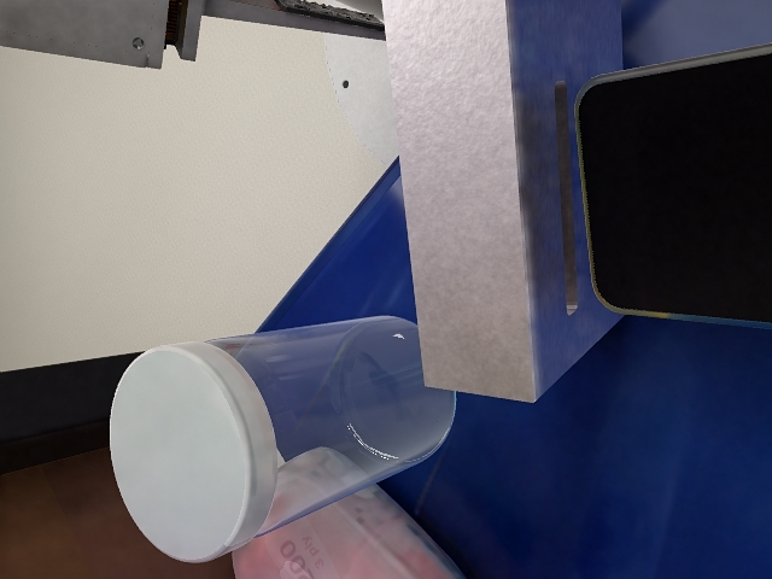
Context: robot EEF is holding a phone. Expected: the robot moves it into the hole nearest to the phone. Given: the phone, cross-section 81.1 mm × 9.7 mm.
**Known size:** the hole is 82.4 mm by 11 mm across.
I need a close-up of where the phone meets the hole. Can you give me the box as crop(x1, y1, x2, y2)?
crop(342, 0, 772, 430)
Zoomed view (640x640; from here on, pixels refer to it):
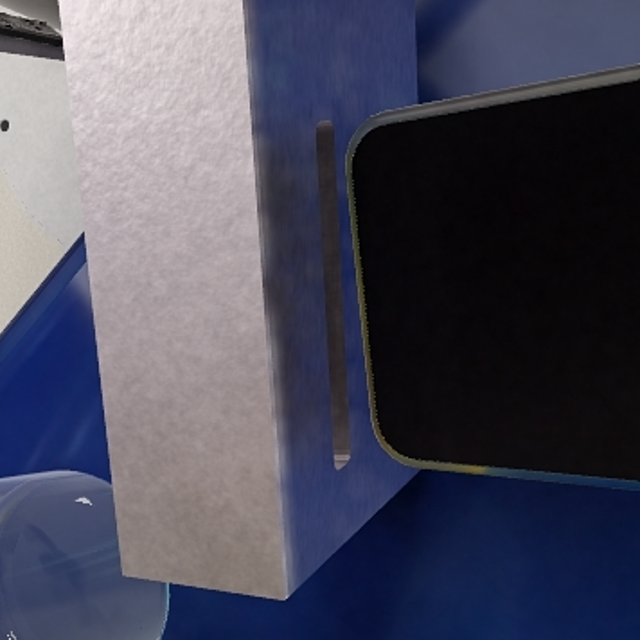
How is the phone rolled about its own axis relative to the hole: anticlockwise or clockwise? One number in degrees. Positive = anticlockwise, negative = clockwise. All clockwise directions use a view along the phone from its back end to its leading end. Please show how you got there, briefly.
Across its leading end, its midline runs from [350, 143] to [380, 438]
Matched to the hole, that would run from [351, 143] to [379, 438]
So it's rolled about 1° anticlockwise
So: 1
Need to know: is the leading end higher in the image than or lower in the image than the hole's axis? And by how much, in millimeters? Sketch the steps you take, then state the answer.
Leading end at [366, 295], hole at [334, 300]
Gap along the axis ≈ 7.1 mm
Pushed straight in, it lands at [337, 296]
Its miss has a component of 4.5 px toward the top of the picture
Scale that way ≈ 4.24 px/mm
Offset = 4.5 / 4.24 = 1.1 mm
So: Higher, 1.1 mm
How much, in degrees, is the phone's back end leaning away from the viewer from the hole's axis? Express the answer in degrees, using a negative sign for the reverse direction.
-14
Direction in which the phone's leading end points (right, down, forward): [-0.64, -0.07, 0.76]
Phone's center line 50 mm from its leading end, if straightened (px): [602, 290]
